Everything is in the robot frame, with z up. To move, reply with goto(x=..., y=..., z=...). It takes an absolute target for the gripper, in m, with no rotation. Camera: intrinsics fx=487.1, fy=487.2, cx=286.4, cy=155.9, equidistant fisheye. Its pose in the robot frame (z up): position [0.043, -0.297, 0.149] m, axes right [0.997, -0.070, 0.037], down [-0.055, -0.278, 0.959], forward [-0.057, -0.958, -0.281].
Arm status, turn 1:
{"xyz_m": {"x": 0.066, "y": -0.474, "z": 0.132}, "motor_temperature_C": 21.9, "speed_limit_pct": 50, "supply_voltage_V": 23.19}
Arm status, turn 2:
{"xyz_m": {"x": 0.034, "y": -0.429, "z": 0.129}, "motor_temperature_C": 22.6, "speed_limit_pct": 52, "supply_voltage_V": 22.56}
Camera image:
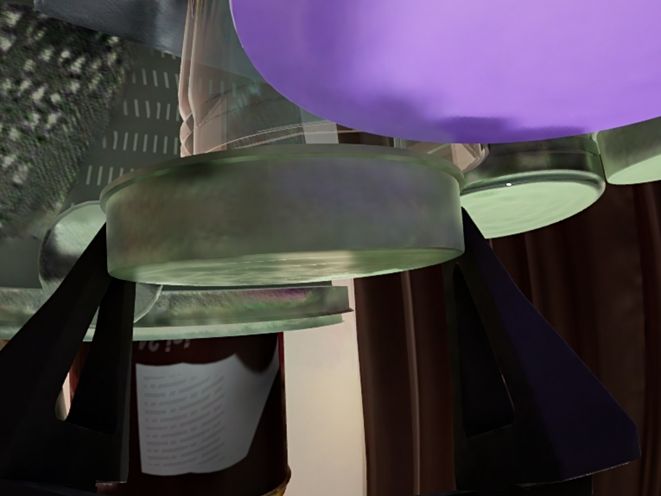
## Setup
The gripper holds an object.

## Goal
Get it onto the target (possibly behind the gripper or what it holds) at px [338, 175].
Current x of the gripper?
0.034
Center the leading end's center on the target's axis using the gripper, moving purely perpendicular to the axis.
goto(x=0.050, y=-0.437, z=0.129)
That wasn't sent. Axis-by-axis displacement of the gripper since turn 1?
{"x": -0.032, "y": 0.045, "z": -0.003}
